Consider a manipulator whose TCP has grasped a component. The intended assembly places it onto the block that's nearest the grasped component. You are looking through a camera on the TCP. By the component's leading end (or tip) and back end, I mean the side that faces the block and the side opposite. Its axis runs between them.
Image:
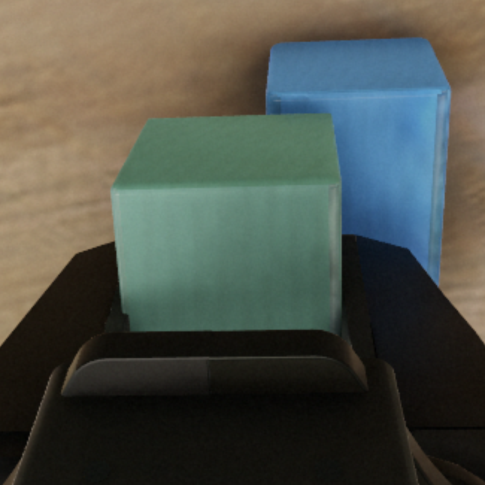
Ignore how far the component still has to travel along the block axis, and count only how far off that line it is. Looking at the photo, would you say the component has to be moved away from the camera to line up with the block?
No

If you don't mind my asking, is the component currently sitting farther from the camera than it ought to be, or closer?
farther

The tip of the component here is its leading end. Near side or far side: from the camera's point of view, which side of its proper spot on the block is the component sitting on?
Far side

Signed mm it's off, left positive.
19.4 mm

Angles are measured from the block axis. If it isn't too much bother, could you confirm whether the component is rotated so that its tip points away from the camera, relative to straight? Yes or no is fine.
Yes

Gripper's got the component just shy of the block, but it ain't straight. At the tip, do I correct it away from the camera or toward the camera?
Toward

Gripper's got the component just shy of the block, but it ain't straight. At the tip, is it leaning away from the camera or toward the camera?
Away
